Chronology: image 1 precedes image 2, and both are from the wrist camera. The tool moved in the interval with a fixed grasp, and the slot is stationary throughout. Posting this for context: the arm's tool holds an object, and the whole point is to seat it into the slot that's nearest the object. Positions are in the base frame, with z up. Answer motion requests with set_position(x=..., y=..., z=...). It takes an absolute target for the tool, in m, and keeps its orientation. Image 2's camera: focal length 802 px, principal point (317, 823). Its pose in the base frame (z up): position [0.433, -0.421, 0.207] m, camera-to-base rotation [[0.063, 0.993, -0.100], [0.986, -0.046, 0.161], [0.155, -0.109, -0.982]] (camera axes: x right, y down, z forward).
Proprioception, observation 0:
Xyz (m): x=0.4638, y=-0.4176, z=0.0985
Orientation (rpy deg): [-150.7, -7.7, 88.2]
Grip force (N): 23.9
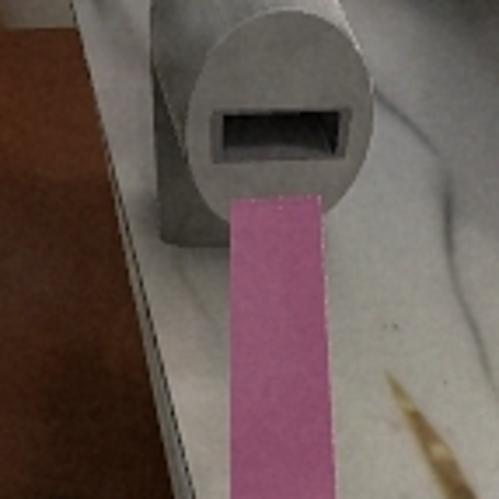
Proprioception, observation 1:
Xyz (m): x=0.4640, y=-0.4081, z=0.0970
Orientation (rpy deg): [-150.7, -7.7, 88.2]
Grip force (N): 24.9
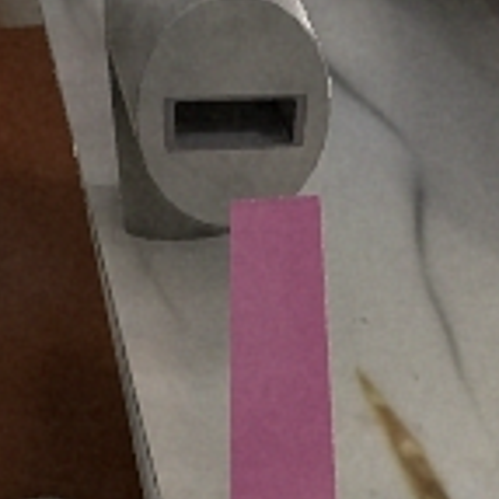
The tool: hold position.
set_position(x=0.4640, y=-0.4081, z=0.0970)
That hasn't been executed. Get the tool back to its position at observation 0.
set_position(x=0.4638, y=-0.4176, z=0.0985)
